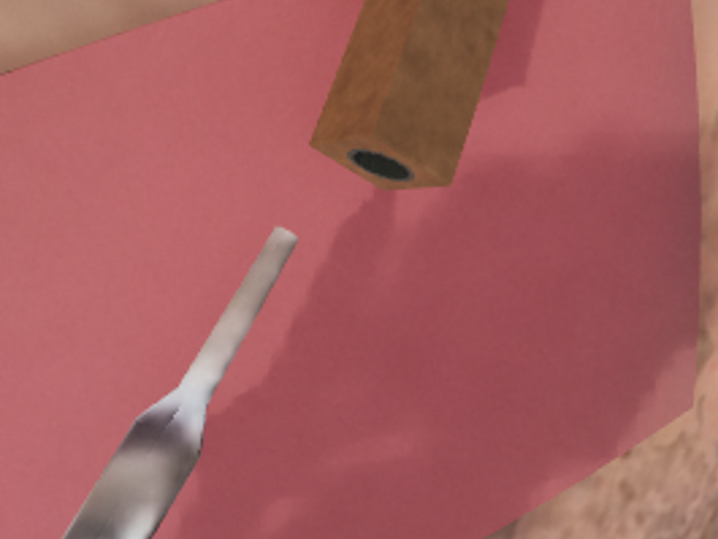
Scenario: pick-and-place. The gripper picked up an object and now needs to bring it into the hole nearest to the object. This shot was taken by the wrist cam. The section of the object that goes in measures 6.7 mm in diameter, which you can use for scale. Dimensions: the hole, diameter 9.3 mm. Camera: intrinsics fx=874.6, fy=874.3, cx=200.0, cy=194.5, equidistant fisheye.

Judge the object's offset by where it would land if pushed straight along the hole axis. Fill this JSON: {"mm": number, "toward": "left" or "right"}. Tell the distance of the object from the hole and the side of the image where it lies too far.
{"mm": 9.7, "toward": "left"}
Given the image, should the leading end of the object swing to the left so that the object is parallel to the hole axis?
Yes
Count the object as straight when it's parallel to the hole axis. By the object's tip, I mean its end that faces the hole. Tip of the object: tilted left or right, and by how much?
Right by 8°
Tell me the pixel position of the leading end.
(287, 233)
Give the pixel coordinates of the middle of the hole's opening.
(380, 165)
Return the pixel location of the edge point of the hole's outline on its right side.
(408, 176)
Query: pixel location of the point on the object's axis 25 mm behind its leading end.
(203, 378)
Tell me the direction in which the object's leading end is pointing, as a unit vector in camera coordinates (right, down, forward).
[0.50, -0.84, 0.19]
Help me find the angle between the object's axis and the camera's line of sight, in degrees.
78
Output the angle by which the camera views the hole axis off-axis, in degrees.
71
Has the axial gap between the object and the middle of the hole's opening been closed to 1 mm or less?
No
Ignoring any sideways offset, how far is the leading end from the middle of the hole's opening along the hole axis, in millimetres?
15.4 mm
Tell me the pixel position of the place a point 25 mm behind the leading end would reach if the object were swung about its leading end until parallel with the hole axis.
(224, 388)
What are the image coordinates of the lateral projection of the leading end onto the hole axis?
(346, 257)
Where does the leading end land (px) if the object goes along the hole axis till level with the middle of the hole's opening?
(322, 142)
